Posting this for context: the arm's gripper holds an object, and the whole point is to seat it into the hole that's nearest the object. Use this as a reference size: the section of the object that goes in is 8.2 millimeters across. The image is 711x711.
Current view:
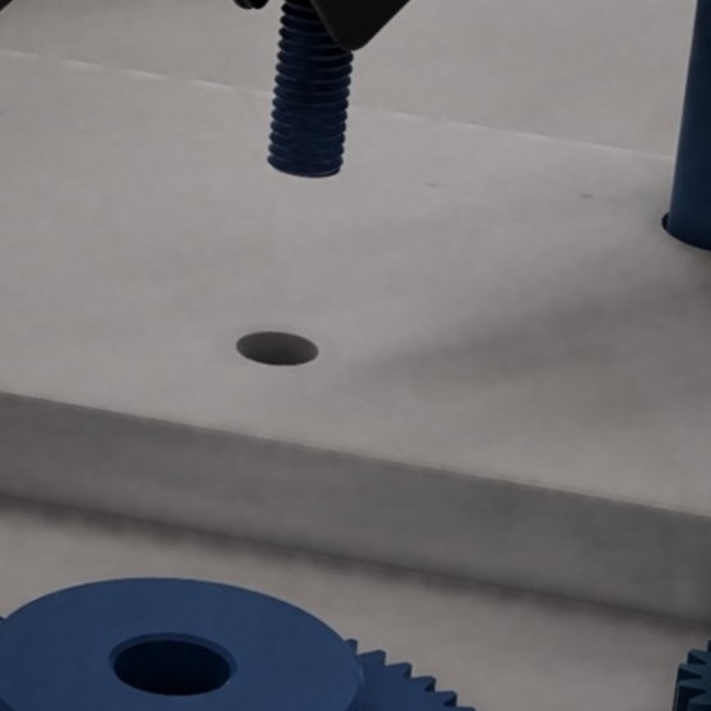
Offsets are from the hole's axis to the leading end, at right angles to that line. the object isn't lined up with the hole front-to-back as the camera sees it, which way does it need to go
back, away from the camera
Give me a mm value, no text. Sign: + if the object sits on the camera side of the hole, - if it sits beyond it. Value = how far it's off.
4.0
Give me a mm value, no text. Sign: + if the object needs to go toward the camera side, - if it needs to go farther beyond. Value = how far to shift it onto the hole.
-4.0
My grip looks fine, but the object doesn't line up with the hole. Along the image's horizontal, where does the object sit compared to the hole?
To the right of it.
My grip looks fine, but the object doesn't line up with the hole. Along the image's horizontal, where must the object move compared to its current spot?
To the left of it.
